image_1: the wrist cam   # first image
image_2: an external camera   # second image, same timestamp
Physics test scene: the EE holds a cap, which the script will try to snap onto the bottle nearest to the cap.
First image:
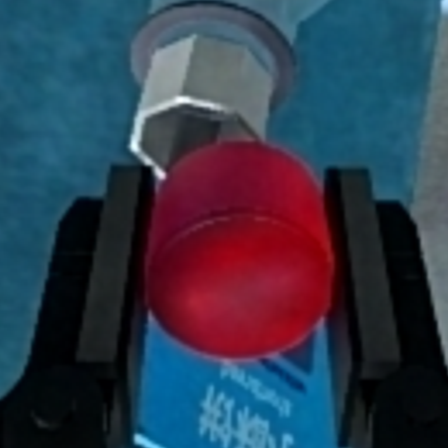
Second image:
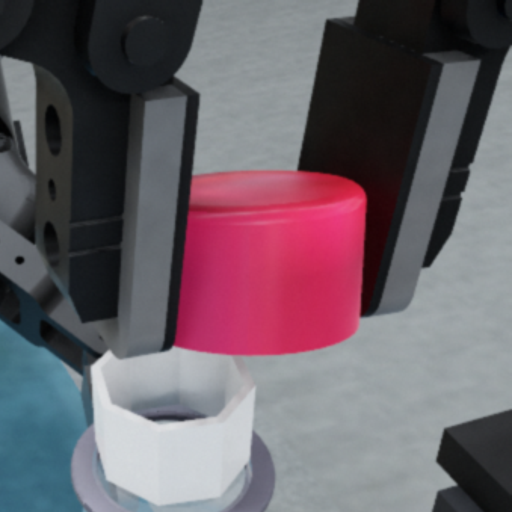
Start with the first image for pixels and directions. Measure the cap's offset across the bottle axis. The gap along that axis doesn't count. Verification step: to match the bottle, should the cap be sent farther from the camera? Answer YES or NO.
NO
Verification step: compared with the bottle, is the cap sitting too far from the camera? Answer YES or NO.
YES
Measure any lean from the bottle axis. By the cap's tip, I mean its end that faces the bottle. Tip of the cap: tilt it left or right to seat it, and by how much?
Right by 5.3°
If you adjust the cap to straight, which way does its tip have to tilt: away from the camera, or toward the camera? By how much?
Toward the camera, 19.2 degrees
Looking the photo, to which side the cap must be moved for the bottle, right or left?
Left
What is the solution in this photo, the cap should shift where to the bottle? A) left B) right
A
